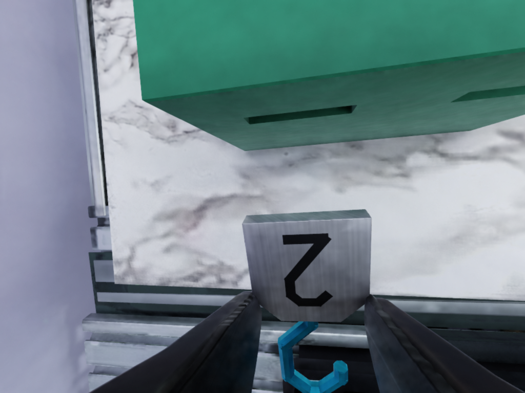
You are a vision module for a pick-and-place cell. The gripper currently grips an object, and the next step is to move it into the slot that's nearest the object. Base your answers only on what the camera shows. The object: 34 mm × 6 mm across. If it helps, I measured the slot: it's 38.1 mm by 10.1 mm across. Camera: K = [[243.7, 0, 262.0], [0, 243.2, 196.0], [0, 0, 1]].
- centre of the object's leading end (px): (303, 216)
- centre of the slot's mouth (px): (298, 115)
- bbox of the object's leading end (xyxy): [241, 208, 372, 223]
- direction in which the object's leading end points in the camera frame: [-0.11, -0.95, -0.30]
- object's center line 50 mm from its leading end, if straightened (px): (313, 388)
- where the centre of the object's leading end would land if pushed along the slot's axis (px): (296, 93)
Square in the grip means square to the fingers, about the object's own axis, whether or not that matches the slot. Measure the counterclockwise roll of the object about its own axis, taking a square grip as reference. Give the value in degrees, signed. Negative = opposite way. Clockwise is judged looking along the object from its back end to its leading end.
-2
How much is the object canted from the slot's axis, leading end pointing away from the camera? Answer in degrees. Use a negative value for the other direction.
-15
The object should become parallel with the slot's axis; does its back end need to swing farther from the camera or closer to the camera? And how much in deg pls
closer, 15 degrees
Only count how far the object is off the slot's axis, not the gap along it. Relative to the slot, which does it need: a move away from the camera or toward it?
away
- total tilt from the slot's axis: 15 degrees
